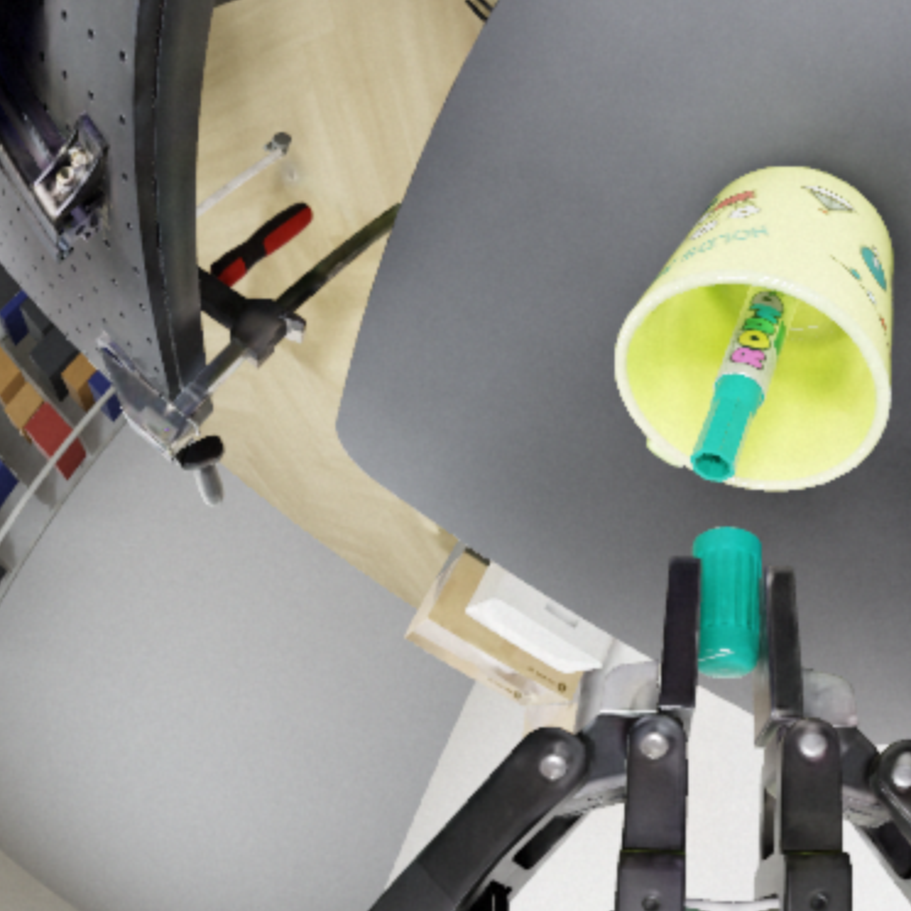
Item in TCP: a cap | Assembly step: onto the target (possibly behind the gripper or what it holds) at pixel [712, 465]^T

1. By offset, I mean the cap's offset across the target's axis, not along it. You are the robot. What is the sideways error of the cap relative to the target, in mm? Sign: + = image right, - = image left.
+10 mm
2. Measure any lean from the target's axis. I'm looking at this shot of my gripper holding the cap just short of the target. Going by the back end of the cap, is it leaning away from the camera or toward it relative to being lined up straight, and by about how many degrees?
Toward the camera, 3°
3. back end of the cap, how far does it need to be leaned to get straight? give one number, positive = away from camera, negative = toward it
+3°
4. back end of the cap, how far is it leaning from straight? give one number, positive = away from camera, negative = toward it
-3°
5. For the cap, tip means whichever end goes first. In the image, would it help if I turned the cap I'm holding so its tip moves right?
Yes
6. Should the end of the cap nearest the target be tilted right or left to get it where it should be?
right
